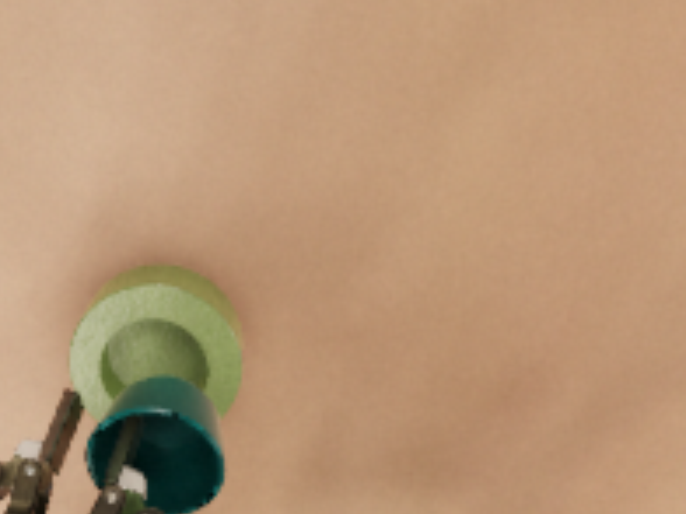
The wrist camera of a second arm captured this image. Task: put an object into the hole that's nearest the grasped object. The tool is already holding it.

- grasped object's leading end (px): (167, 412)
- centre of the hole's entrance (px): (153, 371)
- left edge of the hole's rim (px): (99, 359)
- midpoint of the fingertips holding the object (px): (106, 407)
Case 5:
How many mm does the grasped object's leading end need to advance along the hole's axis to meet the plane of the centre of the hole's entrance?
Can't tell exactly from this far: about 26 to 62 mm. A closer look would help.
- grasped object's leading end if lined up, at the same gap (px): (144, 402)
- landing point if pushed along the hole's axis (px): (174, 381)
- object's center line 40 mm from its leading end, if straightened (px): (158, 456)
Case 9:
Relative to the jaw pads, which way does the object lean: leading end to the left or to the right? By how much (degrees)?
left, 8°
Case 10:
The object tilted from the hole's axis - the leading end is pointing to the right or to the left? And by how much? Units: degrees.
right, 1°
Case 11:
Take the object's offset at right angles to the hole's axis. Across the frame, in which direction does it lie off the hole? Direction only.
right
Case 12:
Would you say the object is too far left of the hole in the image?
No
